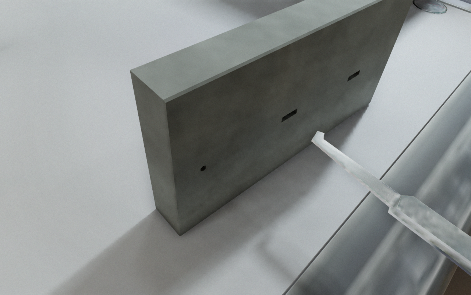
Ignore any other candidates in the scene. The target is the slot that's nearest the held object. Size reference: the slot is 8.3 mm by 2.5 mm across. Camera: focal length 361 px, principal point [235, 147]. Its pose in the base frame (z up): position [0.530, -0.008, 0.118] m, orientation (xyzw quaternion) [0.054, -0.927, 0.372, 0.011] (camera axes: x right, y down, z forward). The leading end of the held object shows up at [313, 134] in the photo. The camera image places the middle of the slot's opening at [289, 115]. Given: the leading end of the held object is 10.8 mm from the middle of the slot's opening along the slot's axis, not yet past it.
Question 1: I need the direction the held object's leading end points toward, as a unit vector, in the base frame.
[0.75, -0.66, 0.05]

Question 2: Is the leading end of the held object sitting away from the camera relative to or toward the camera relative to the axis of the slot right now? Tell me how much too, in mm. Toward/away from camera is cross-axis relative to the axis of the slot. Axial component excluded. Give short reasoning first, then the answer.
Leading end at [313, 134], slot at [289, 115]
Gap along the axis ≈ 10.8 mm
Pushed straight in, it lands at [291, 118]
Its miss has a component of 3.5 px away from the camera
Scale that way ≈ 1.14 px/mm
Offset = 3.5 / 1.14 = 3.1 mm
=> 3.1 mm away

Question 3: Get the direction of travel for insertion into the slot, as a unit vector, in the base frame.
[0.73, -0.68, 0.00]

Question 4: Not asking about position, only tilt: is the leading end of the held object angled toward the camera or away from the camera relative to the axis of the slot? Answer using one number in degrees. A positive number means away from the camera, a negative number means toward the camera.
-3

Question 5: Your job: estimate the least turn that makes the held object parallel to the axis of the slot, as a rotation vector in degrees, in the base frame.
[2, 2, -2]

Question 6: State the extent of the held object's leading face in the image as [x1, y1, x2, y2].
[308, 129, 318, 139]

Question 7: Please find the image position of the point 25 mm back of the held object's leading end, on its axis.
[371, 177]

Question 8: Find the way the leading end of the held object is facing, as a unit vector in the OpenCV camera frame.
[-0.68, -0.59, 0.44]

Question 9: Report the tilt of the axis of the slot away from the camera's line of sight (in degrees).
65

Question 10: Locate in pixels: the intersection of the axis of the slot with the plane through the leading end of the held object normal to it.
[311, 131]

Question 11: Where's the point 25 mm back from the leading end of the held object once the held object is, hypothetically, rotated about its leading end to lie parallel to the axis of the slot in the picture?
[371, 176]
